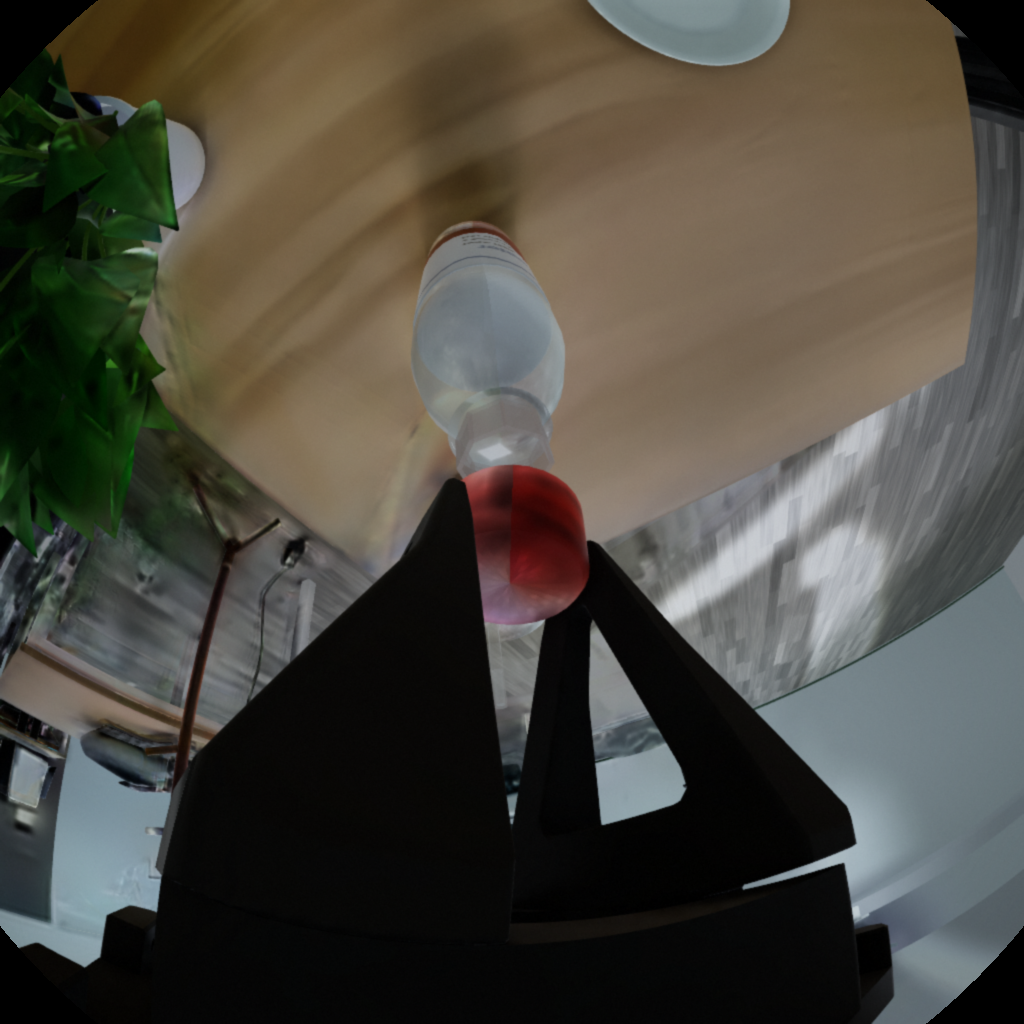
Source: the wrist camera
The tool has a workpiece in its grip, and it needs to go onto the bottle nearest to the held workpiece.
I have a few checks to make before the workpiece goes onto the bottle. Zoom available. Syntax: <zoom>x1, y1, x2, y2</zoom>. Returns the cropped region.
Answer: <zoom>310, 340, 650, 680</zoom>
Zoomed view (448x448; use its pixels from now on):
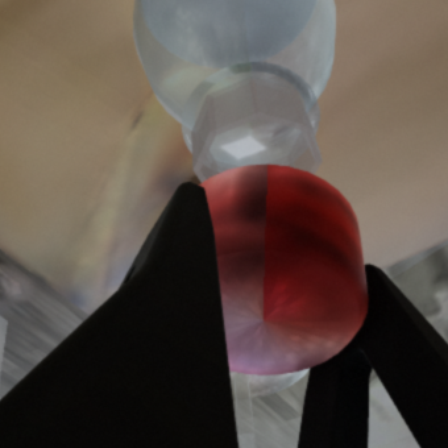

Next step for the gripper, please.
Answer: Swing the workpiece's back end 7° to the right and 5° away from the viewer, pivoting on its leading end. Move the workpiece 6 mm away from the viewer. Then push it straight on.

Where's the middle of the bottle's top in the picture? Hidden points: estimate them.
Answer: [257, 165]

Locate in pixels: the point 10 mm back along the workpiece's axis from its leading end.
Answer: [265, 285]

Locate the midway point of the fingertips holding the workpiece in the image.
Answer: [268, 251]

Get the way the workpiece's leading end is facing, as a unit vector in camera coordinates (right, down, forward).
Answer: [0.02, -0.67, 0.74]

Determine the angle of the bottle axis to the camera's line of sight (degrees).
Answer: 41

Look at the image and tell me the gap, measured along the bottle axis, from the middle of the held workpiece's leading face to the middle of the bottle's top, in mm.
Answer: 27

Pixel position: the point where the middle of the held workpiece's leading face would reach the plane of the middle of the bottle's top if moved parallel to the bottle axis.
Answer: [249, 143]
